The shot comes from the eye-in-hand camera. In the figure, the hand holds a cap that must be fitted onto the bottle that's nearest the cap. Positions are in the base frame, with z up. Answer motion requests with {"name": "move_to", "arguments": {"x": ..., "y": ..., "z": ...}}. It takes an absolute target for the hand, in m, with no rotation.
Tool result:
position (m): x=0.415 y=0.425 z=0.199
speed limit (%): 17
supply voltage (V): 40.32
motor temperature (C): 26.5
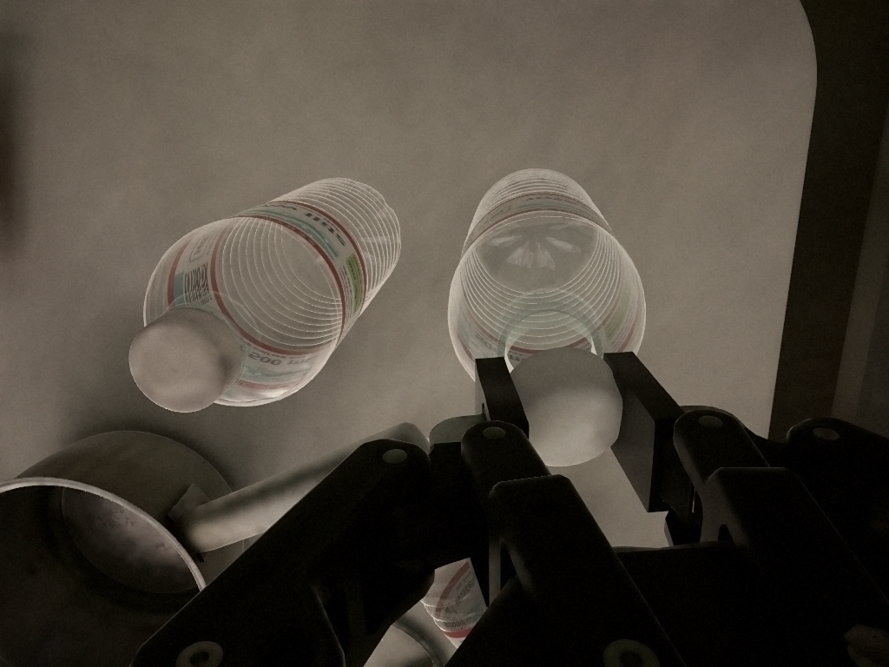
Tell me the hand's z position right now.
0.199
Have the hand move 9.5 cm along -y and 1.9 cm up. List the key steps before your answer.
Now at x=0.415 y=0.425 z=0.199
Move by x=0.000 y=-0.095 z=0.019
x: 0.415 + 0.000 = 0.415
y: 0.425 - 0.095 = 0.330
z: 0.199 + 0.019 = 0.218
So: {"name": "move_to", "arguments": {"x": 0.415, "y": 0.330, "z": 0.218}}
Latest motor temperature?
26.5 C
